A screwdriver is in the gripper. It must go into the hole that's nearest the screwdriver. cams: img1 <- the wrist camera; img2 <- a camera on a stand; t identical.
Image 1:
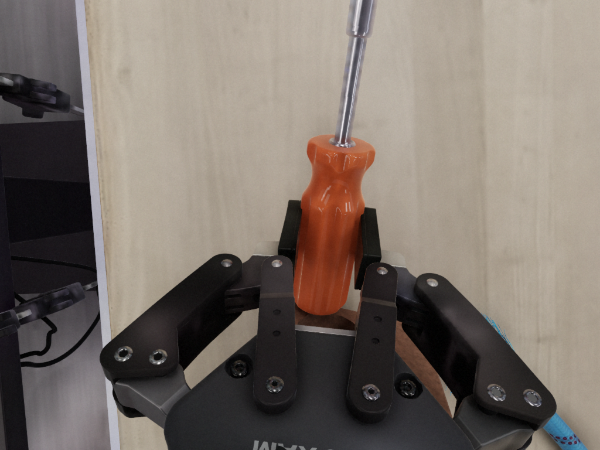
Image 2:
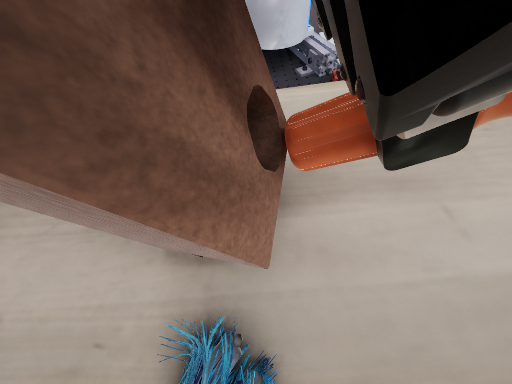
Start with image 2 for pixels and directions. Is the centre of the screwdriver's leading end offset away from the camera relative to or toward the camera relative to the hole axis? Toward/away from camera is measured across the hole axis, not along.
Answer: Away
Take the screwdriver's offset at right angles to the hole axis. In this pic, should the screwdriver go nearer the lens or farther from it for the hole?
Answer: Nearer
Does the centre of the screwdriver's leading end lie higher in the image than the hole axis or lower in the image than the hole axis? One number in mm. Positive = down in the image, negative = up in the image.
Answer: 8.8
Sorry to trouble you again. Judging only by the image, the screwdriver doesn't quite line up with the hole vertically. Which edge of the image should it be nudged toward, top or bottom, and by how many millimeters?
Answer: Top, 8.8 mm
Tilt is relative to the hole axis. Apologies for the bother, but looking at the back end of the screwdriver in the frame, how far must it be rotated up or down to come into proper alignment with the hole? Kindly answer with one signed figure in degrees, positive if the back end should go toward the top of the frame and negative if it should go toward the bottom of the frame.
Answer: -7°
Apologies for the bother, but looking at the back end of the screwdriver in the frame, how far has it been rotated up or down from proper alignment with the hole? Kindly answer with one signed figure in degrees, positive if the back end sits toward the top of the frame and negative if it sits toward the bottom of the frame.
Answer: +7°
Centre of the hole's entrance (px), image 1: (331, 334)
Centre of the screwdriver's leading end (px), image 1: (317, 301)
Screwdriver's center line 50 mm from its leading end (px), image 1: (330, 216)
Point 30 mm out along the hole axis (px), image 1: (347, 283)
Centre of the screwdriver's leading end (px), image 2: (291, 146)
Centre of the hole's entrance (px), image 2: (268, 131)
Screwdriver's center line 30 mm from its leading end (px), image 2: (357, 126)
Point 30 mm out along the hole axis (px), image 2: (349, 112)
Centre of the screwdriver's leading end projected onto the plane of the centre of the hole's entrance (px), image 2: (283, 148)
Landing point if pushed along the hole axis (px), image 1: (315, 307)
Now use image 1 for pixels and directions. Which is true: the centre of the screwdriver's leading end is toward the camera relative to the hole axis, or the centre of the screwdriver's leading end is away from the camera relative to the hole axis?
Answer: Away
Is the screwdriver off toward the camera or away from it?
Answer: away
